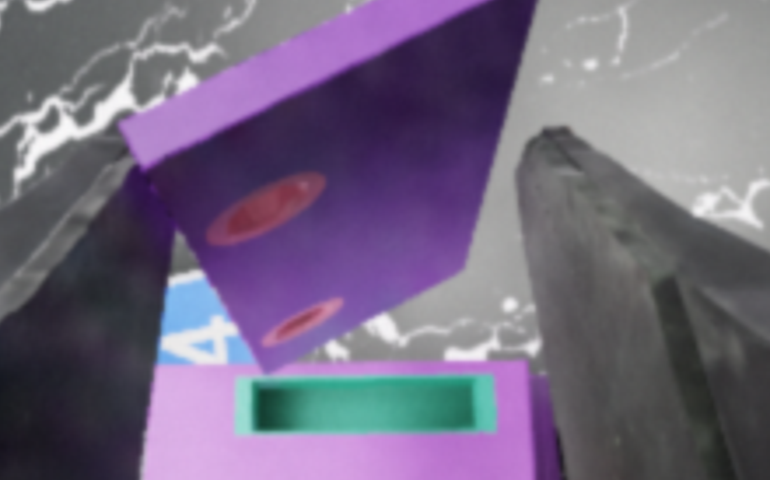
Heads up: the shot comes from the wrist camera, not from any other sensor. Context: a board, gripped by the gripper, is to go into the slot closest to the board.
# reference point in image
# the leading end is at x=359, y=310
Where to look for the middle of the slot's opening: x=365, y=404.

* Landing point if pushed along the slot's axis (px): x=362, y=341
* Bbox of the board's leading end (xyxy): [252, 246, 464, 377]

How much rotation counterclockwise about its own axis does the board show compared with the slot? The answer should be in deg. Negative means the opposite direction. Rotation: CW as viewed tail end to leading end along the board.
27.6

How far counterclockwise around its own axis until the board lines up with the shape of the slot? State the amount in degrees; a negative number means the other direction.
-27.6

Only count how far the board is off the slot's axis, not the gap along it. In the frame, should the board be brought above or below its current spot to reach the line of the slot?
Below

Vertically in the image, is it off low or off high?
High

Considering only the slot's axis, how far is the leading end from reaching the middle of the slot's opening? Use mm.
Can't tell exactly from nearly end-on: roughly 13 to 42 mm. A look from the side would help.

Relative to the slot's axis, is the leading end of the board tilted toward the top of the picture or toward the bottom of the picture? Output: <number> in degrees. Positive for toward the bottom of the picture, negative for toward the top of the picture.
0.2
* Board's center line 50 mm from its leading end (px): x=354, y=247
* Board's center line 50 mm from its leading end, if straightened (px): x=355, y=248
